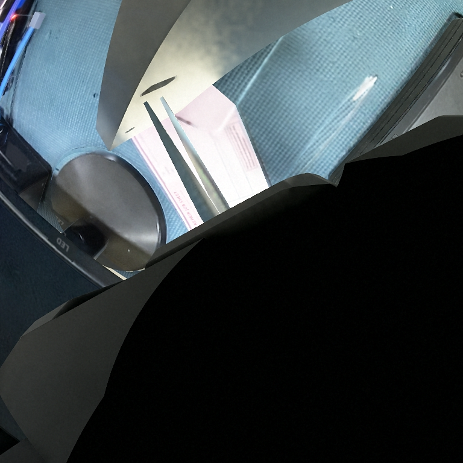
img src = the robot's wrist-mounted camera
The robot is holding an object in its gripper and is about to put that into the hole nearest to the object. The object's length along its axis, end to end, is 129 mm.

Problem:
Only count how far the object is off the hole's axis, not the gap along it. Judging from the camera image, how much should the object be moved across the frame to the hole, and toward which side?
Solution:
4.6 mm toward the right
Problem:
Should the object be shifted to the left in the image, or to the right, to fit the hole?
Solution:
It should be shifted to the right.
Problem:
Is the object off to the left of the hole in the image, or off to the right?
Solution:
It's off to the left.
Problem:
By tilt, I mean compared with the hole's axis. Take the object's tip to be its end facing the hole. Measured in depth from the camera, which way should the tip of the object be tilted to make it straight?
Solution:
Toward the camera
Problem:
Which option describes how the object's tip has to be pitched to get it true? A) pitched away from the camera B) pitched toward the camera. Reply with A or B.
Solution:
B
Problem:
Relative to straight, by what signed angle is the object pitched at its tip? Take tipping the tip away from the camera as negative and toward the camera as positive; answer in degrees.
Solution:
-14°
